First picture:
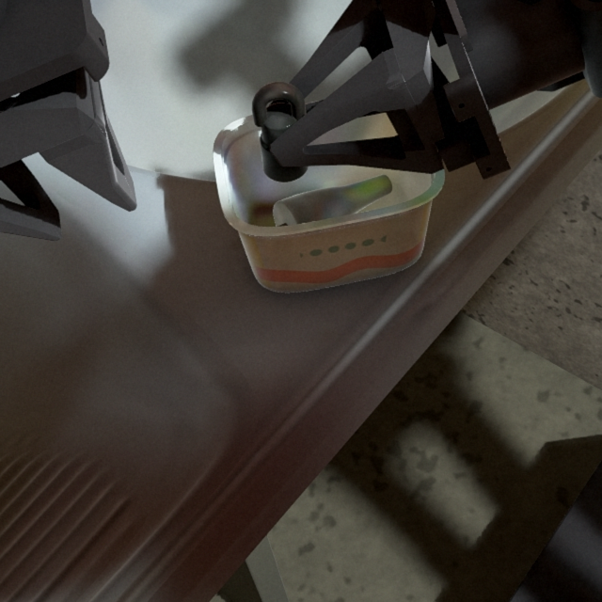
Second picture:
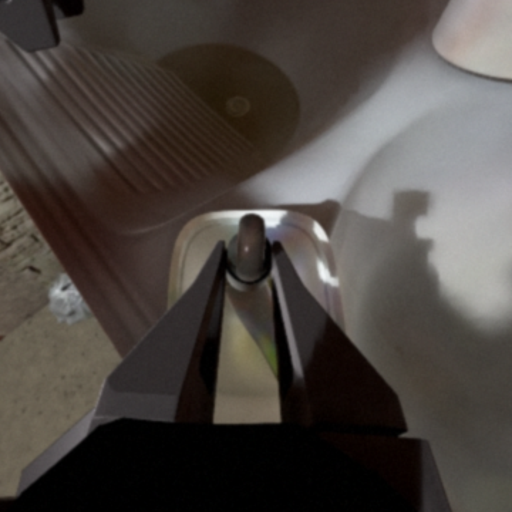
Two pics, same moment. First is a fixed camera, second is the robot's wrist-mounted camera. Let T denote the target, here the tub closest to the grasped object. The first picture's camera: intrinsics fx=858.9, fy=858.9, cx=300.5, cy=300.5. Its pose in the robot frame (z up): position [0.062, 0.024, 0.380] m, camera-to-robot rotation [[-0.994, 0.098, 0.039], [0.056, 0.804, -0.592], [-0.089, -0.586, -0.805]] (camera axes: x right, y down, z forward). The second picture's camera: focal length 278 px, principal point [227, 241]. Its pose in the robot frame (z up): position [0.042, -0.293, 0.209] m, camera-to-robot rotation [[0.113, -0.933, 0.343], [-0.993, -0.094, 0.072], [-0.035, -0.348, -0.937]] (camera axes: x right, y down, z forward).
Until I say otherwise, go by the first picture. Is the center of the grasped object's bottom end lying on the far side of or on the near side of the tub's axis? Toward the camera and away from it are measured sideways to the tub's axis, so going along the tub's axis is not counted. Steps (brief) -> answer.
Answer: Lower end at [285, 166], tub at [325, 158]
Gap along the axis ≈ 2.3 mm
Pushed straight in, it lands at [286, 170]
Its miss has a component of 6.4 px to the near side
Scale that way ≈ 1.37 px/mm
Offset = 6.4 / 1.37 = 4.7 mm
Answer: Near side

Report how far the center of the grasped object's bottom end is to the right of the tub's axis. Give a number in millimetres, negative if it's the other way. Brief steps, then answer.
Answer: Lower end at [285, 166], tub at [325, 158]
Gap along the axis ≈ 2.3 mm
Pushed straight in, it lands at [286, 170]
Its miss has a component of 40.1 px left
Scale that way ≈ 1.93 px/mm
Offset = 40.1 / 1.93 = 20.8 mm
Answer: -20.8
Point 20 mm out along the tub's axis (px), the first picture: [322, 130]
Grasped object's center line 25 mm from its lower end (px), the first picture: [281, 130]
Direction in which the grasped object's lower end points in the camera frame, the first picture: [0.07, 0.58, 0.81]
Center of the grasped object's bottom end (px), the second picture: [247, 270]
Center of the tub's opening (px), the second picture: [253, 311]
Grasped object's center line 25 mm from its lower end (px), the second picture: [249, 256]
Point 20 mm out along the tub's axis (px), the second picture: [256, 306]
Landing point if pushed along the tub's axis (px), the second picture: [247, 271]
